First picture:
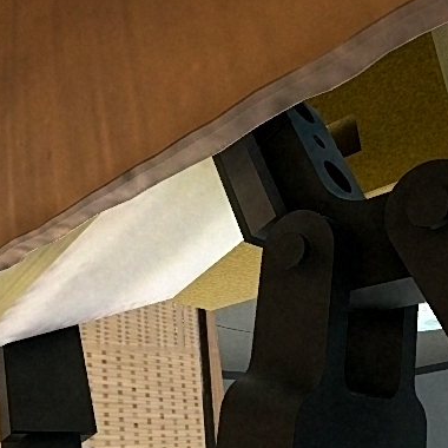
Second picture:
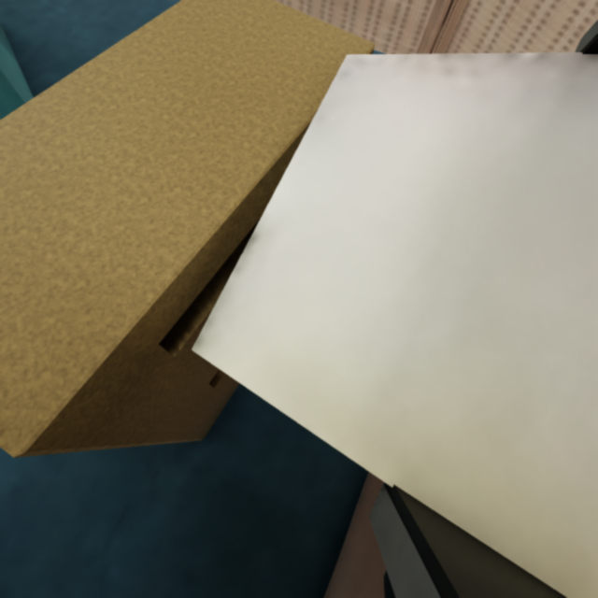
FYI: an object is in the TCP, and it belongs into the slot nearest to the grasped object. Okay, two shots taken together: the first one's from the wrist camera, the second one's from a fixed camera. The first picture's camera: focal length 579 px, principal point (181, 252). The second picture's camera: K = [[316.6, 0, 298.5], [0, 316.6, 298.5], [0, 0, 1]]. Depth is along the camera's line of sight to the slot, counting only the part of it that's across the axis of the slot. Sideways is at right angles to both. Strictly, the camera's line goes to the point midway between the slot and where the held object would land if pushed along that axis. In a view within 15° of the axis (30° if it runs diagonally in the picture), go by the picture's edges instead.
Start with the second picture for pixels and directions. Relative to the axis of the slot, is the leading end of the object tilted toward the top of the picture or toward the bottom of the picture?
Down
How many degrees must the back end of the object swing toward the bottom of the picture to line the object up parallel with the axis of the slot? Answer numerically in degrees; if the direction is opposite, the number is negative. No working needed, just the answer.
9
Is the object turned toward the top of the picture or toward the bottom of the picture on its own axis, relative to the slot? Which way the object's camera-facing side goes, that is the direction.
Down
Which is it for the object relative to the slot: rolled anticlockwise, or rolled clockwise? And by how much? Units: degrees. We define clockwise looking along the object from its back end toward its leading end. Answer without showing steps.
18° anticlockwise
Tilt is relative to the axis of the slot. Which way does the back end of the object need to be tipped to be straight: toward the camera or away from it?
The back end needs to be tipped away from the camera.
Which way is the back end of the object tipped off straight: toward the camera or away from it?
The back end is tipped toward the camera.
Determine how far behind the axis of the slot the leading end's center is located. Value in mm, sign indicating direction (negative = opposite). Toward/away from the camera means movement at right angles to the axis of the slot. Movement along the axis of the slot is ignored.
-13.3
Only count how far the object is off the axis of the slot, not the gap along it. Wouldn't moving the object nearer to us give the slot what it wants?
No
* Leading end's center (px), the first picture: (238, 221)
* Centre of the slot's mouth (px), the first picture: (250, 179)
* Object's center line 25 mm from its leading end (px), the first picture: (190, 225)
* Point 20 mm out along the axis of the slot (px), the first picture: (209, 157)
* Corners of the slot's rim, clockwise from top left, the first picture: (165, 201), (354, 112), (361, 150), (166, 232)
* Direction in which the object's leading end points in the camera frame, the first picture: [0.59, -0.09, 0.80]
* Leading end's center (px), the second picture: (283, 208)
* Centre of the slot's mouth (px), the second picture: (256, 237)
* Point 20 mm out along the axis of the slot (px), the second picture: (320, 272)
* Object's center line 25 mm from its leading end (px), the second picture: (389, 238)
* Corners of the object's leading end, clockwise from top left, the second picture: (346, 53), (356, 96), (222, 357), (190, 350)
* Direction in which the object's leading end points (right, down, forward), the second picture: [-0.82, -0.36, 0.45]
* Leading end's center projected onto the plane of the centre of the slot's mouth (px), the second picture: (256, 193)
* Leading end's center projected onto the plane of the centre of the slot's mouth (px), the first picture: (252, 227)
